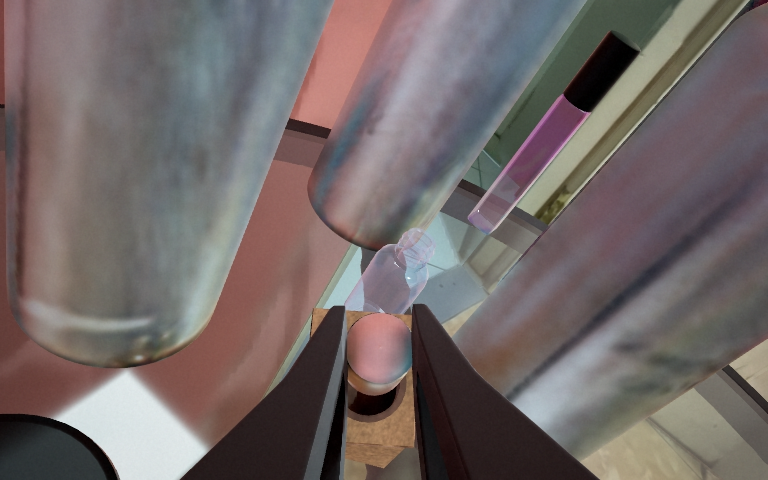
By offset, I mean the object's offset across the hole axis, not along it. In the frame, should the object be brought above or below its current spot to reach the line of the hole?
Below
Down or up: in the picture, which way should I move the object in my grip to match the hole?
down
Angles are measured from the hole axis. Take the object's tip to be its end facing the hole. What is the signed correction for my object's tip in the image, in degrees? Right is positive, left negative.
2°
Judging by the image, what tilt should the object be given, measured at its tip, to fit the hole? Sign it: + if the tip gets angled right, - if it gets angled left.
2°
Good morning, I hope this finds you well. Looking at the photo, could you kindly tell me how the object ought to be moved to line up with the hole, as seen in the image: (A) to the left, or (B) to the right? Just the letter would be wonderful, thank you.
A
